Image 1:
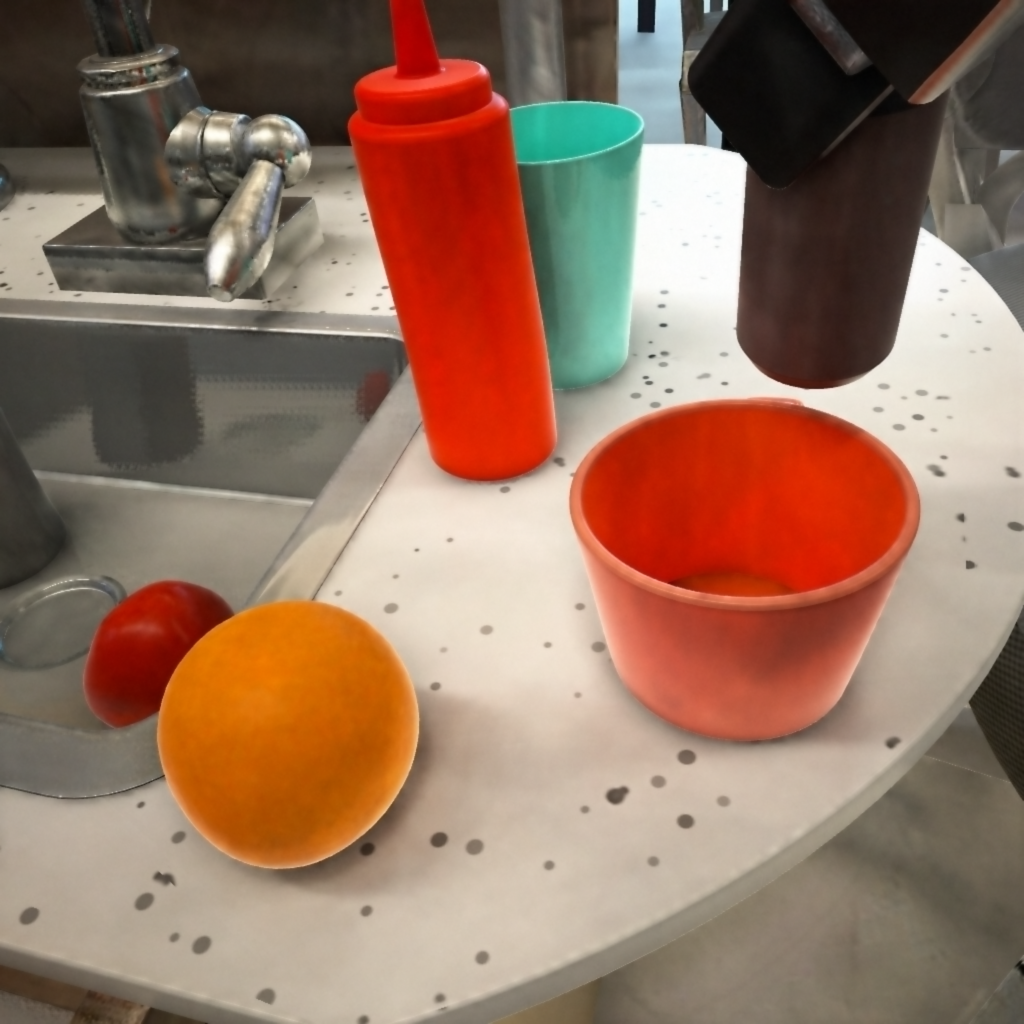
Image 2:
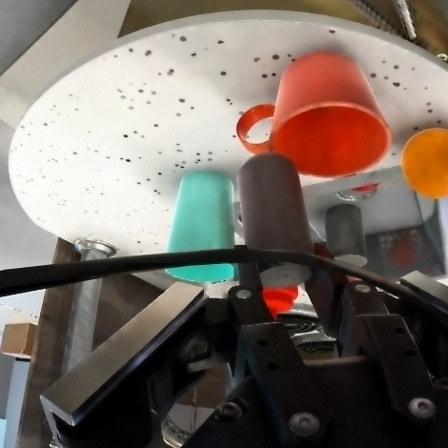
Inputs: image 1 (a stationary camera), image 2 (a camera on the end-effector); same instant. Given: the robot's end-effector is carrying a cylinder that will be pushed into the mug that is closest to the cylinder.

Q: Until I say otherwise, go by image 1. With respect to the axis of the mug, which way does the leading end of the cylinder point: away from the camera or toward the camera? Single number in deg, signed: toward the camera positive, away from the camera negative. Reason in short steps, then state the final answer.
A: If it were straight, the cylinder would be seen about 61° from end-on
It's seen about 52° from end-on
Its tail end leans 61 - 52 = 9° toward the camera, so its leading end points away from the camera
Answer: -9
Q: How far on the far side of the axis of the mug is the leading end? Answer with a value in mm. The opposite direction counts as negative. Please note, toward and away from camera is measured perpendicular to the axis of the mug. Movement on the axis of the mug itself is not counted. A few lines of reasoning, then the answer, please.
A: Image 1: leading end at [812, 348], mug at [737, 489]
Image 2: leading end at [266, 168], mug at [330, 144]
Let g be the gap along the axis, d the offset away from image 1's camera, and s the offset to the right in image 1
s ≈ 10.3 mm
In image 1 it looks 26.5 mm out along the axis: 0.79 g + 0.61 d - 0.02 s = 26.5
In image 2 it looks -30.1 mm across the axis (right is positive): -0.97 d - 0.26 s = -30.1
Solving: g = 12.0 mm, d = 28.3 mm
Answer: 28.3
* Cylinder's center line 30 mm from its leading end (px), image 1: [833, 198]
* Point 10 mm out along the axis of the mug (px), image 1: [741, 441]
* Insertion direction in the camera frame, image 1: [0.09, 0.77, 0.63]
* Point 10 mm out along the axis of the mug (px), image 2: [332, 162]
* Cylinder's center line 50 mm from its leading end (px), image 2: [282, 267]
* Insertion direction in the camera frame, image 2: [0.09, -0.91, 0.41]
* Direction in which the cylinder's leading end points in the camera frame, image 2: [-0.03, -0.87, 0.50]
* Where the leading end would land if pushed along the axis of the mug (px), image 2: [266, 147]
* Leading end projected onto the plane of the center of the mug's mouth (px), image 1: [805, 403]
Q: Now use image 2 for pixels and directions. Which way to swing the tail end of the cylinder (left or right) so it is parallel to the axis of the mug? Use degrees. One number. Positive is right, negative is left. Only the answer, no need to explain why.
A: -8
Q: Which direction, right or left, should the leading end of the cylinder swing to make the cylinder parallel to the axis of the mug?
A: Right
